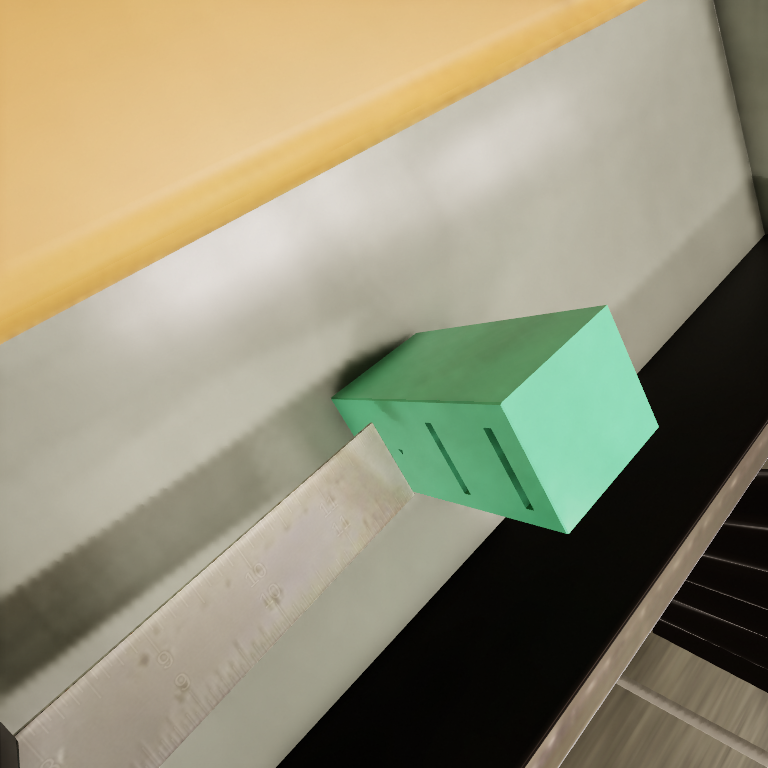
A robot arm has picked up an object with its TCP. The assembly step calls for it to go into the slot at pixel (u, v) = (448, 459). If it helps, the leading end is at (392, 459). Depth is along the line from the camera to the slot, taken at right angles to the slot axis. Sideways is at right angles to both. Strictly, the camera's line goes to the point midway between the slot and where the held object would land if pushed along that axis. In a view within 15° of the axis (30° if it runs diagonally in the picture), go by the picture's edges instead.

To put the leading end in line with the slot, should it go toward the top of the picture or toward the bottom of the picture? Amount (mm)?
Down, 11 mm

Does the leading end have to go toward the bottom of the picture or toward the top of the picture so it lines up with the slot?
Down

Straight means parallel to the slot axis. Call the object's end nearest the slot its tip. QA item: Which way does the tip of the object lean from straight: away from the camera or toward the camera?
The tip leans 10° away from the camera.

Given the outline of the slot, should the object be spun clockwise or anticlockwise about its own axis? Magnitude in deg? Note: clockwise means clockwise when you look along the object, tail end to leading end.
Clockwise, 2°

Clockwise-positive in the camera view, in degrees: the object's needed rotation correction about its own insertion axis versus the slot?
2°
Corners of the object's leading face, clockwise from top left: (370, 422), (372, 422), (415, 494), (412, 494)
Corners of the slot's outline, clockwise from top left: (424, 422), (430, 422), (471, 495), (464, 493)
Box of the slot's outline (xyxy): [424, 422, 471, 495]
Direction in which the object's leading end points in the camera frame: [0.63, -0.52, 0.58]
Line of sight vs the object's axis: 59°
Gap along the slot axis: 16 mm
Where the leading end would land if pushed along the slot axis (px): (429, 427)
